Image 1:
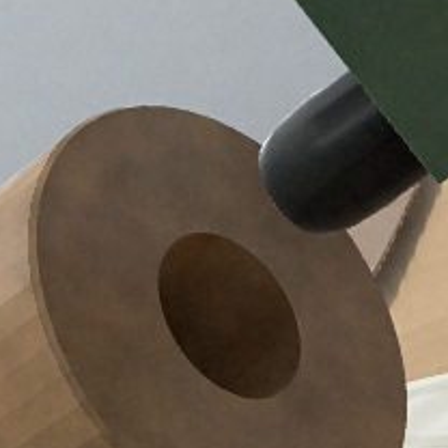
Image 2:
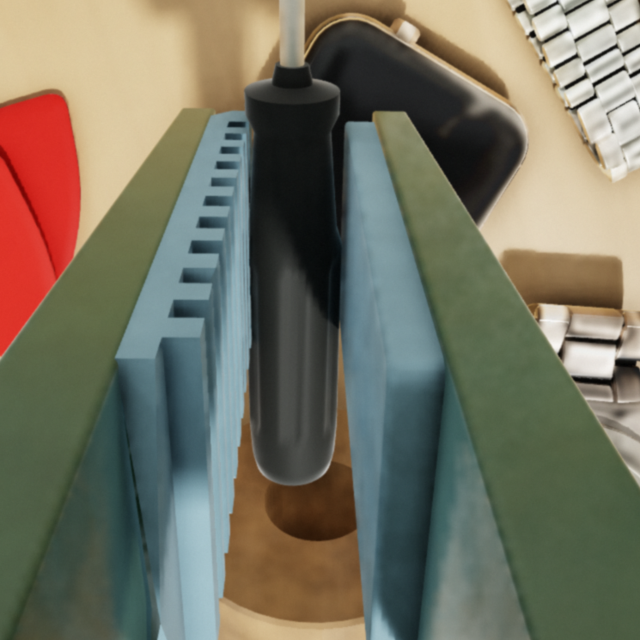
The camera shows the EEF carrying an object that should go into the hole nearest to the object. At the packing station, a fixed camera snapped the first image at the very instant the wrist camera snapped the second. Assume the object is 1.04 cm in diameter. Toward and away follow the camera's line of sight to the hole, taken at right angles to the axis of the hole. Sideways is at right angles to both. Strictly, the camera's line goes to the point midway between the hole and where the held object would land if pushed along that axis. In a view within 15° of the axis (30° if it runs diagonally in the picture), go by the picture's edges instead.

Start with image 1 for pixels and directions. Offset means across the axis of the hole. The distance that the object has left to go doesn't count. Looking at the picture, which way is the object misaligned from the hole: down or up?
Up

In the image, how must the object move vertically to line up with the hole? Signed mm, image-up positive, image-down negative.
-5.1 mm

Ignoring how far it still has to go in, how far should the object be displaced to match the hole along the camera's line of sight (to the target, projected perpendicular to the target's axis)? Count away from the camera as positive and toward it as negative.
-2.7 mm
